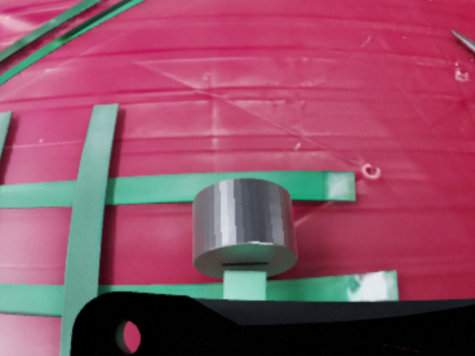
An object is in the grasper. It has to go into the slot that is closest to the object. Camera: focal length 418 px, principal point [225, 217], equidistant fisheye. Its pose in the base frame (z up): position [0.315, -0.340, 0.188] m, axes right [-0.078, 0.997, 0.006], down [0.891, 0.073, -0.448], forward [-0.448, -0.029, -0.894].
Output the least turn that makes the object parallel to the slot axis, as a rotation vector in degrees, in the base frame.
[0, -1, 4]

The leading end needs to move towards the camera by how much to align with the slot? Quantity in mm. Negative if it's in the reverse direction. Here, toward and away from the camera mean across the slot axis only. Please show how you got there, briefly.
Leading end at [245, 271], slot at [245, 264]
Gap along the axis ≈ 4.5 mm
Pushed straight in, it lands at [244, 260]
Its miss has a component of 3.6 px nearer to the camera
Scale that way ≈ 0.9 px/mm
Offset = 3.6 / 0.9 = 4.0 mm
Final answer: -4.0

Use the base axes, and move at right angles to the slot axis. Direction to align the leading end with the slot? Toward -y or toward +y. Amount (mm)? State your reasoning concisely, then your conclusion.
Move to the right ≈ 0.2 mm, along [-0.11, 0.99, 0.07]
Move further from the camera ≈ 4.0 mm, along [-0.01, 0.07, -1.00]
y: 0.2 × 0.99 + 4.0 × 0.07 = 0.5 mm
Final answer: +y, 0.5 mm

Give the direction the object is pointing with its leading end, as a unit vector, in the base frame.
[-1.00, -0.05, 0.01]

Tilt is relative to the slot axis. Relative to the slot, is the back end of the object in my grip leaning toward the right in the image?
No

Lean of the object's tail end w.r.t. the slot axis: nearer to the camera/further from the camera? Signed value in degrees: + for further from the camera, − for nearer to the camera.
0

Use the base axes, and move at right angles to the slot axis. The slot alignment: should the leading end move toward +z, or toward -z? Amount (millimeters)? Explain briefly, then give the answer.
Move to the right ≈ 0.2 mm, along [-0.11, 0.99, 0.07]
Move further from the camera ≈ 4.0 mm, along [-0.01, 0.07, -1.00]
z: 0.2 × 0.07 + 4.0 × -1.0 = -4.0 mm
Final answer: -z, 4.0 mm
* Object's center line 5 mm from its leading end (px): [245, 284]
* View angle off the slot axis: 70 deg
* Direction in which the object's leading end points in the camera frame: [0.03, -0.90, 0.44]
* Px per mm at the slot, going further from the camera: 0.9
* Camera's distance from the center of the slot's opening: 16.4 cm
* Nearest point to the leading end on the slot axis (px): [246, 274]
